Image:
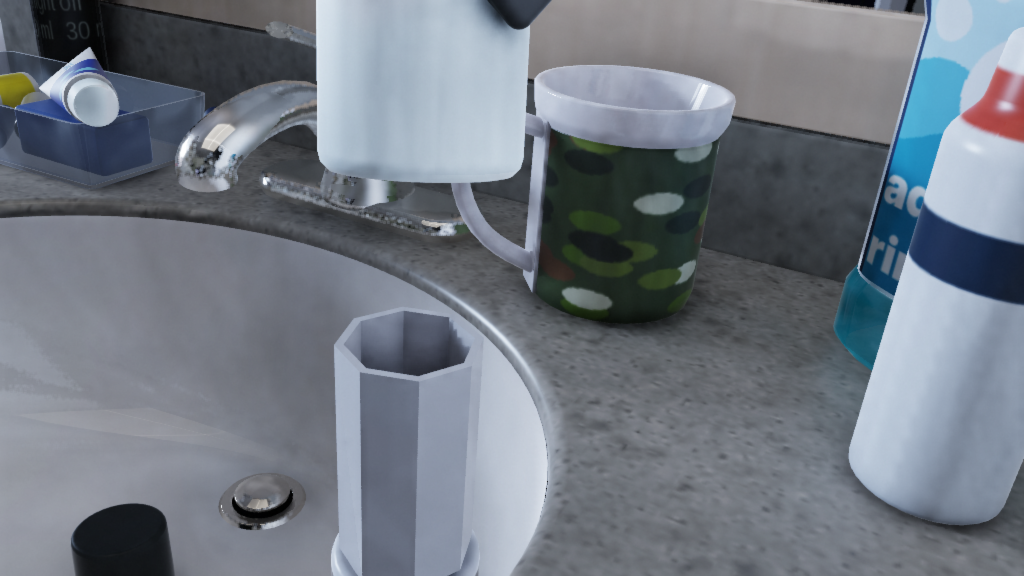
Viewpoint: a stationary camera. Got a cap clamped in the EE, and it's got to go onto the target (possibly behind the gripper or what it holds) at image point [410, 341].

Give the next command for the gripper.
Swing the cap's tail end 13 degrees to the near side, pivoting on its lower end. Shift the cap 0.001 m left and 0.002 m to the far side. Then push it straight on.
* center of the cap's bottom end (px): [421, 172]
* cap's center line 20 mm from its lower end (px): [424, 31]
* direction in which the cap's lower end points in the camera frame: [-0.05, 0.97, 0.23]
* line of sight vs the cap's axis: 84 degrees
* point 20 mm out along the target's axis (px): [412, 229]
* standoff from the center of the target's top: 0.030 m
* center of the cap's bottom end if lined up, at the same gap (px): [413, 167]
